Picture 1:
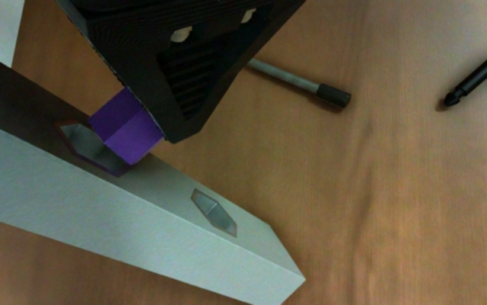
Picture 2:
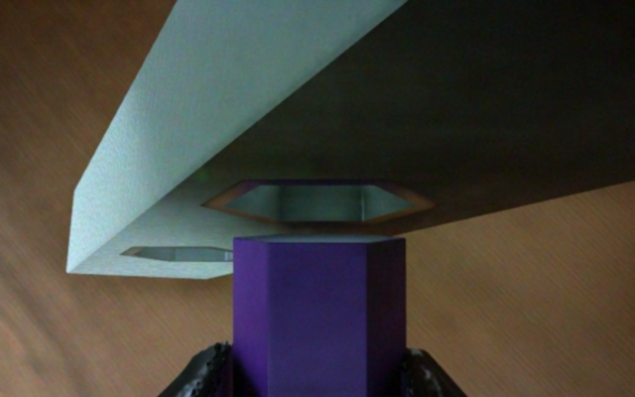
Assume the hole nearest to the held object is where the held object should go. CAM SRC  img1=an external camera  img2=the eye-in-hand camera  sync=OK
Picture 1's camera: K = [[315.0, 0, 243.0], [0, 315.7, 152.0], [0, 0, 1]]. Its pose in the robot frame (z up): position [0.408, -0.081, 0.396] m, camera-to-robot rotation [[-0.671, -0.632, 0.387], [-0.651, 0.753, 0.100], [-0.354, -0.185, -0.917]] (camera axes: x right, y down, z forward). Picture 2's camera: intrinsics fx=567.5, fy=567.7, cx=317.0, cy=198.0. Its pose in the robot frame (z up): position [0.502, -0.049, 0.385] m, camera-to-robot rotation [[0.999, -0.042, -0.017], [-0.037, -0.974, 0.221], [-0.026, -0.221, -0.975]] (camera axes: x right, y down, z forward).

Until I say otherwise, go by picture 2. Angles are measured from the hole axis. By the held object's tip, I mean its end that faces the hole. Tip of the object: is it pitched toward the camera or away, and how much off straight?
Toward, 12.0°

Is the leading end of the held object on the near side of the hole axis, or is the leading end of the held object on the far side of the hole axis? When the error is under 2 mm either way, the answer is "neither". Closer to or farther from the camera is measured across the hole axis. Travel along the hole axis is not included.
Far side
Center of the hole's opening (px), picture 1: (95, 146)
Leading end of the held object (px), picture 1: (113, 142)
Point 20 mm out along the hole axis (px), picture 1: (126, 110)
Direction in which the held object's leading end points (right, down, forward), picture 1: [-0.74, 0.67, -0.08]
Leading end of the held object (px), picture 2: (319, 237)
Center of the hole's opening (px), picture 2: (319, 205)
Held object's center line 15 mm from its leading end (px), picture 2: (319, 328)
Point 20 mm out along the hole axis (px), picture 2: (318, 337)
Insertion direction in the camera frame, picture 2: [0.00, -0.98, 0.22]
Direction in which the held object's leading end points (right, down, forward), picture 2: [0.00, -1.00, 0.01]
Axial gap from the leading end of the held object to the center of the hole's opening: 4.0 mm
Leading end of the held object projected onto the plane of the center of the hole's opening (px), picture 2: (319, 213)
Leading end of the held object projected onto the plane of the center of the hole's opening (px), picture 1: (107, 149)

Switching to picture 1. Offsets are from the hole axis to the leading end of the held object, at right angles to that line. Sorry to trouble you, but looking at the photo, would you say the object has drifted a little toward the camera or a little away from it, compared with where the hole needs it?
away

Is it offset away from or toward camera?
Away
